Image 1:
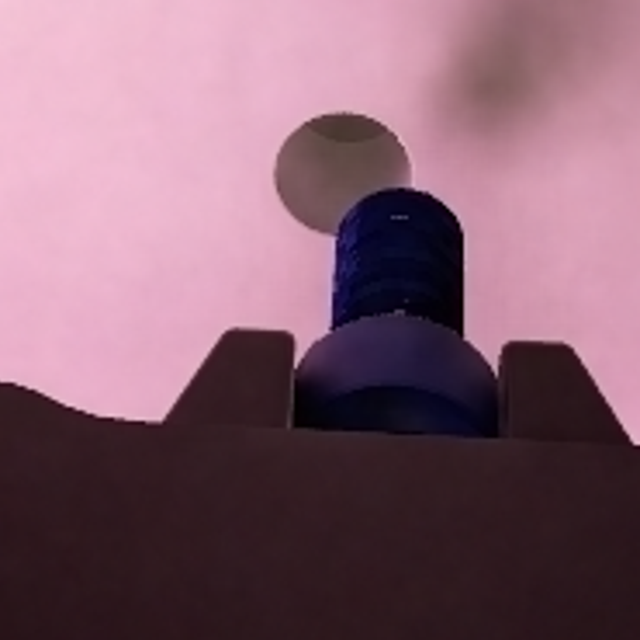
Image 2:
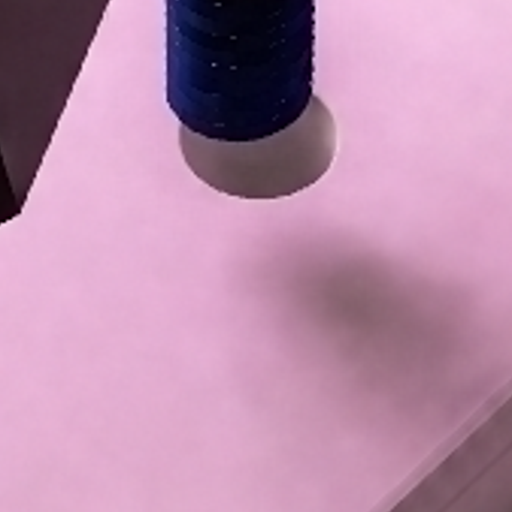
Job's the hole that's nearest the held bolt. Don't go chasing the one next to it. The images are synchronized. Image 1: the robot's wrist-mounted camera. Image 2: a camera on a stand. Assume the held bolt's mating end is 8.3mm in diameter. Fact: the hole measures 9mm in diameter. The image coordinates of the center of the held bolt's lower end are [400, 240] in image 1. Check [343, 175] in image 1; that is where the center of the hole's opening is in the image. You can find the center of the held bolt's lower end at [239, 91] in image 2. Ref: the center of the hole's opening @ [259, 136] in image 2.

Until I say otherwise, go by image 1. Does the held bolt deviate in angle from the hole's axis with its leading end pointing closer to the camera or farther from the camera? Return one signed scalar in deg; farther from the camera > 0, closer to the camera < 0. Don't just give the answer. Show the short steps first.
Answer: Leading end at [400, 240]
20 mm back along its center line: [391, 402]
If it were straight, that would be at [394, 402]
The difference has a component of 0.5 px farther from the camera
At about 14.9 px/mm, that's 0.5 / 14.9 = 0.0 mm
Its tail end leans asin(0.0 / 20) = 0° that way
Answer: 0
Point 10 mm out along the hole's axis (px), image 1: [338, 246]
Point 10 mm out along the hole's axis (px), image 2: [261, 24]
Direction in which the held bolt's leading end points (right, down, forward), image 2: [0.00, 0.61, 0.79]
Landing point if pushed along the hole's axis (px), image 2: [238, 186]
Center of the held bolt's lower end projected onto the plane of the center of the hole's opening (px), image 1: [401, 179]
